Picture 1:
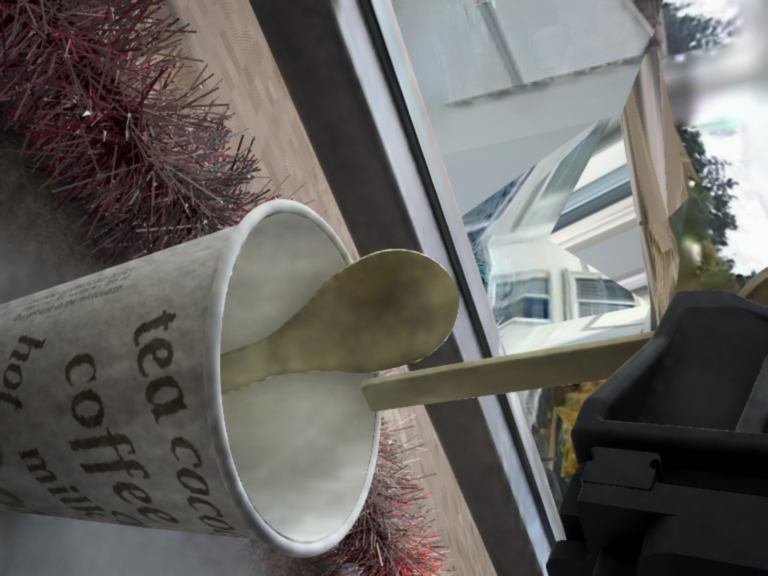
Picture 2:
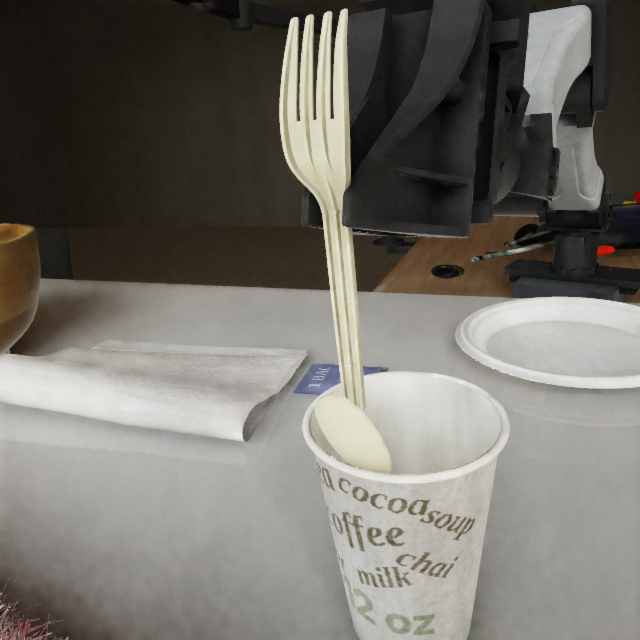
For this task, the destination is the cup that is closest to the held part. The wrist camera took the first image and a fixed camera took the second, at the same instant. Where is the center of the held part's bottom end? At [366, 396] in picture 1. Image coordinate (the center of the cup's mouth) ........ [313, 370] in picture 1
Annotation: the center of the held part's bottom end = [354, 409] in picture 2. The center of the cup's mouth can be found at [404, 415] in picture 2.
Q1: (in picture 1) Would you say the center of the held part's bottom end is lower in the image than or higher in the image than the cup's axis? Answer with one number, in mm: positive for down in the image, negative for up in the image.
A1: 8.3
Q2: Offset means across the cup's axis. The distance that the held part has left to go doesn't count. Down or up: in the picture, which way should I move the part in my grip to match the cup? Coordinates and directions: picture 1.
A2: up
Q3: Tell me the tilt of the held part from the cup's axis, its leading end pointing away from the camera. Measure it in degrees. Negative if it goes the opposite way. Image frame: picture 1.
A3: -3.1
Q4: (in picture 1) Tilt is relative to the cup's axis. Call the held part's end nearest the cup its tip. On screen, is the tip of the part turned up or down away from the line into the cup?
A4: down
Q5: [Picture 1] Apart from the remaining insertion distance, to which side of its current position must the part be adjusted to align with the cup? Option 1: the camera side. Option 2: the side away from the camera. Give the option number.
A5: 1
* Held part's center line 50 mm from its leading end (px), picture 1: [548, 366]
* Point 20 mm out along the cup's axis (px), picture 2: [403, 373]
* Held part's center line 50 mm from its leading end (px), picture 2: [344, 302]
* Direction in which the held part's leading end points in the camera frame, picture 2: [0.11, 0.90, 0.41]
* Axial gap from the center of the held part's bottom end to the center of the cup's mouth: 5.5 mm
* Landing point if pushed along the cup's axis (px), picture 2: [355, 420]
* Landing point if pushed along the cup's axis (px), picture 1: [348, 397]
